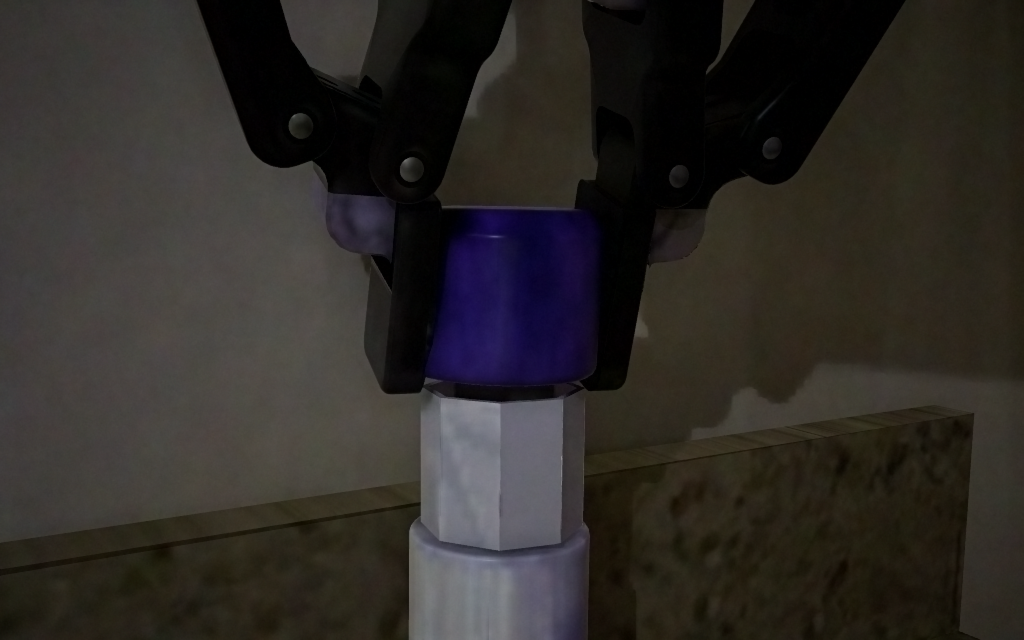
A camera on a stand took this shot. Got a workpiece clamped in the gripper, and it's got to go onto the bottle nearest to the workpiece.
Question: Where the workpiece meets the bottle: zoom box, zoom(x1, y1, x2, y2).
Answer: zoom(350, 190, 650, 490)
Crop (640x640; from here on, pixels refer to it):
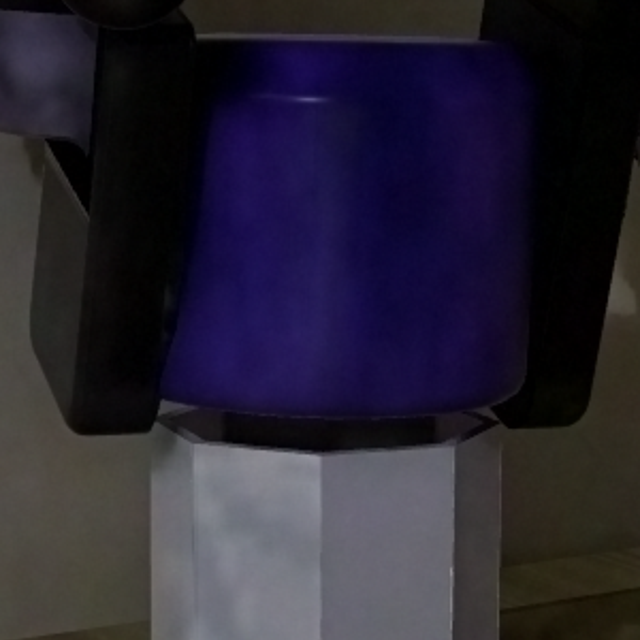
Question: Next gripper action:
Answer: It's lined up and straight, so push it straight on.
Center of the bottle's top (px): (324, 420)
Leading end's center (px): (322, 388)
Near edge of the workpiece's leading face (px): (322, 422)
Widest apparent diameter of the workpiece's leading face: 403 px
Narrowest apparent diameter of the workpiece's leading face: 62 px
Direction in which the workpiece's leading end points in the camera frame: [-0.02, 0.99, 0.11]
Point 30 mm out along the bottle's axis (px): (327, 86)
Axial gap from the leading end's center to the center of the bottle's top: 3.0 mm
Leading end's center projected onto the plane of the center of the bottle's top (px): (322, 421)
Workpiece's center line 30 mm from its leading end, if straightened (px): (325, 52)
